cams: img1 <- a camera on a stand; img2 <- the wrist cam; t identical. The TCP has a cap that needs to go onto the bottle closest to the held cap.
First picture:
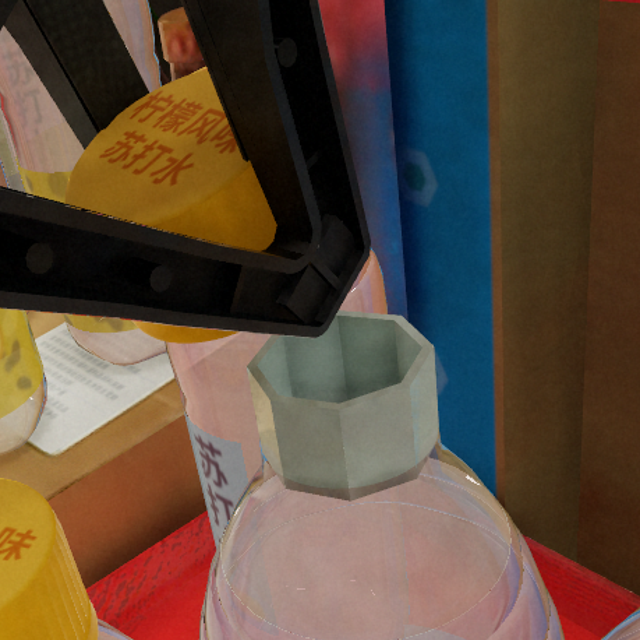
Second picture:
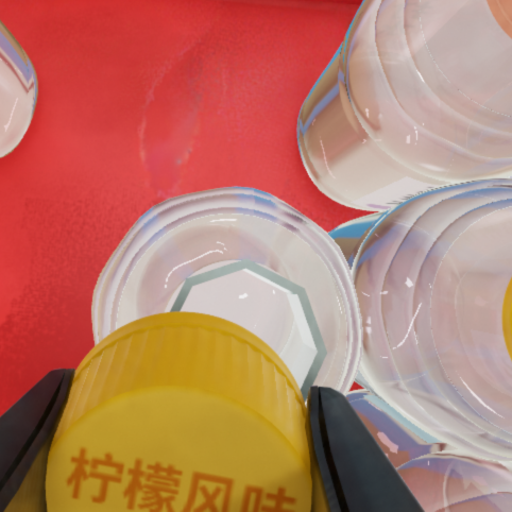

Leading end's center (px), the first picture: (230,254)
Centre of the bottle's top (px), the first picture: (338,356)
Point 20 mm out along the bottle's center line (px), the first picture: (322,227)
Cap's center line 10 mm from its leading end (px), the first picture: (198,197)
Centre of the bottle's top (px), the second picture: (242,345)
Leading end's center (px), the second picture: (183,430)
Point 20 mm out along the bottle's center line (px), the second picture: (251,360)
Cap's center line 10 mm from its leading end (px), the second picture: (179,476)
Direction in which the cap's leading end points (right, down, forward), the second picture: [0.06, -0.10, 0.99]
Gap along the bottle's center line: 18.4 mm
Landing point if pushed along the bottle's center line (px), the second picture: (185,406)
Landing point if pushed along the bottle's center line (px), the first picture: (251,370)

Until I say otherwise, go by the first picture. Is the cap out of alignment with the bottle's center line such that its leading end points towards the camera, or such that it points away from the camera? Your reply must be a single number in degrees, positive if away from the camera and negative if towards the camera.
+11

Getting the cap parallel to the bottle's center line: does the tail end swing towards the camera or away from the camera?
Away

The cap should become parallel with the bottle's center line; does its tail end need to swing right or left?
Right

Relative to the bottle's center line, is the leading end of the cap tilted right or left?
Right

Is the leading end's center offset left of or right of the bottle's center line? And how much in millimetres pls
12.3 mm left

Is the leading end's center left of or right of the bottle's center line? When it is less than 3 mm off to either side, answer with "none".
Left
